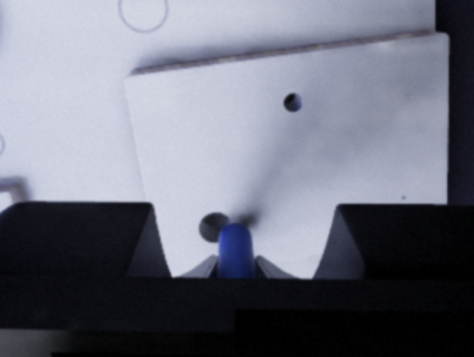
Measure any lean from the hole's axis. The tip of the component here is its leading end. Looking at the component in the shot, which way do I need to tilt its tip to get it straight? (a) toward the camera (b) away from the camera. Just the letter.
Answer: a
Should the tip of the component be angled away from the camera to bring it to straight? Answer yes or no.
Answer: no
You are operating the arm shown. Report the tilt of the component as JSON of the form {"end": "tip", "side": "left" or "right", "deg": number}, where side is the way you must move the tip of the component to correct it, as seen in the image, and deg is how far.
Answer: {"end": "tip", "side": "left", "deg": 4}
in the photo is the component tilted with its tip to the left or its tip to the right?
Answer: right
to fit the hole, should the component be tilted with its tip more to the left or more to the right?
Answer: left
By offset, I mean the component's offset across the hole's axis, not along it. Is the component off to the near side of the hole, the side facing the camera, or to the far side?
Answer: far
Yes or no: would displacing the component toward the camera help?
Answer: Yes
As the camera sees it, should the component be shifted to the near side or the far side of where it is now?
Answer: the near side
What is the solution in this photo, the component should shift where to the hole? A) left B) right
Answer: A
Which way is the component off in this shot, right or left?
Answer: It's off to the right.
